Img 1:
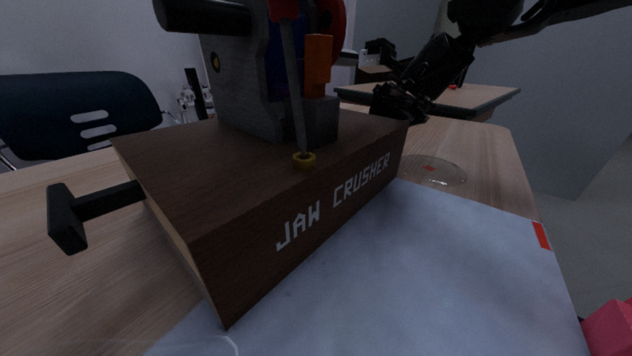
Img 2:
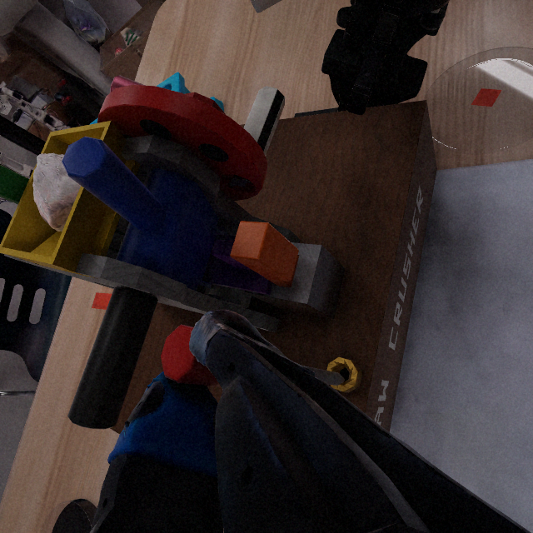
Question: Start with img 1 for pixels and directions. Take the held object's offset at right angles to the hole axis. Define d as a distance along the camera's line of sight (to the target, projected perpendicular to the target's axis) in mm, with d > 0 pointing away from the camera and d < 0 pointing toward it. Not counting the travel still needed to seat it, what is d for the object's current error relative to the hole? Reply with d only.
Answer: -3.2
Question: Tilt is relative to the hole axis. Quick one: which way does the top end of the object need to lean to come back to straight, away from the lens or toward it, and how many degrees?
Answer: Toward the lens, 6°
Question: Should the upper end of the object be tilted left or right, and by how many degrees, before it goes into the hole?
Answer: Right, 7 degrees
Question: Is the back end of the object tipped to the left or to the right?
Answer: left
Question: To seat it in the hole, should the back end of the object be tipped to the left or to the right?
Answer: right
